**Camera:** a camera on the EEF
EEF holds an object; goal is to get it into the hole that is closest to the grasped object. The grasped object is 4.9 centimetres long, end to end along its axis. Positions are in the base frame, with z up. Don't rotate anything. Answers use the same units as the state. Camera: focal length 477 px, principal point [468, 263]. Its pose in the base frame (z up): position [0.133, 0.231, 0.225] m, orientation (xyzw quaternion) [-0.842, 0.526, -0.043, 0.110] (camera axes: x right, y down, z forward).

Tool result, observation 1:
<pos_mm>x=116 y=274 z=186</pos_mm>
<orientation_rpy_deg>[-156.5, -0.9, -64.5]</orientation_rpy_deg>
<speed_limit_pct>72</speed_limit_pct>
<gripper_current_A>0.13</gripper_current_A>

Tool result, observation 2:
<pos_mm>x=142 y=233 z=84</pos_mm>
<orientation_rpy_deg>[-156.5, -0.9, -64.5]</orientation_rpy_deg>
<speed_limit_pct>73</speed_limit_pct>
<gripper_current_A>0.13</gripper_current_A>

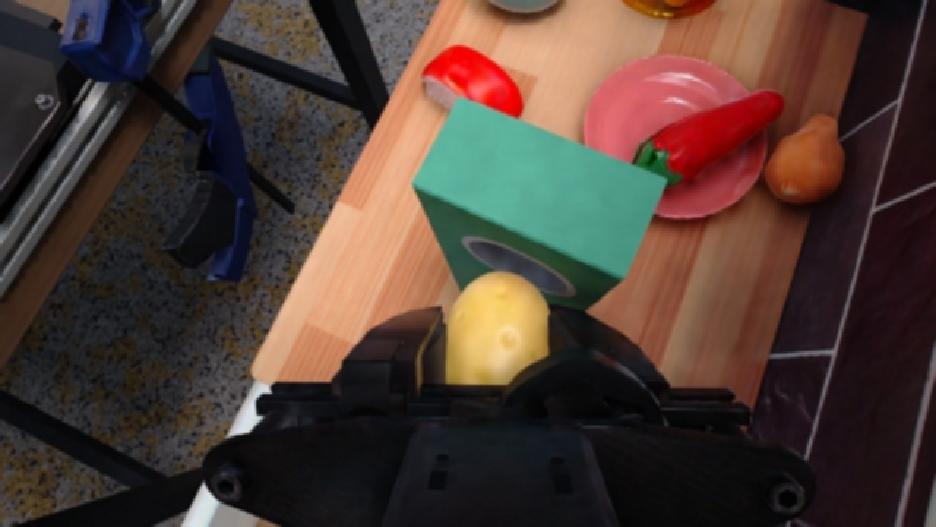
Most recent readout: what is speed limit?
73%
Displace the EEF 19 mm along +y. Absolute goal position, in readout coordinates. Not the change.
x=142 y=252 z=84
